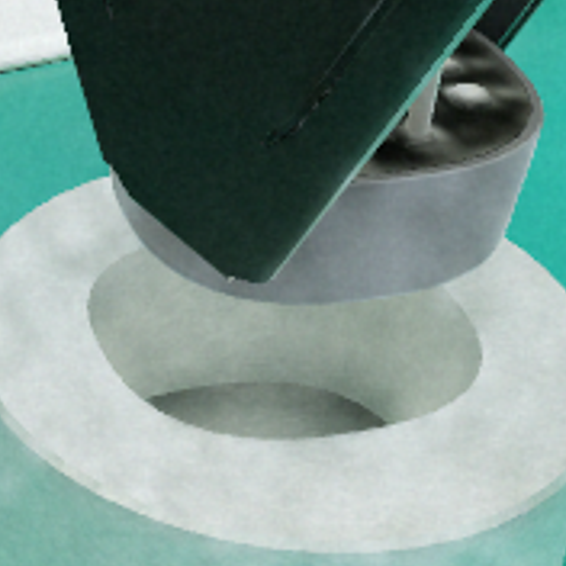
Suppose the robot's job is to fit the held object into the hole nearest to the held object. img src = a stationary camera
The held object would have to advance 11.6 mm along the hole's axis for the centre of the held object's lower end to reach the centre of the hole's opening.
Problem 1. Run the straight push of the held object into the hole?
No. Move the held object 2.2 mm further from the camera. Then slide it straight in.
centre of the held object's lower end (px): (303, 208)
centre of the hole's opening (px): (282, 324)
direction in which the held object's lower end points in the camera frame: [-0.05, 0.80, 0.59]
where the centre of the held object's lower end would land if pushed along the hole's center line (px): (281, 342)
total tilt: 1°
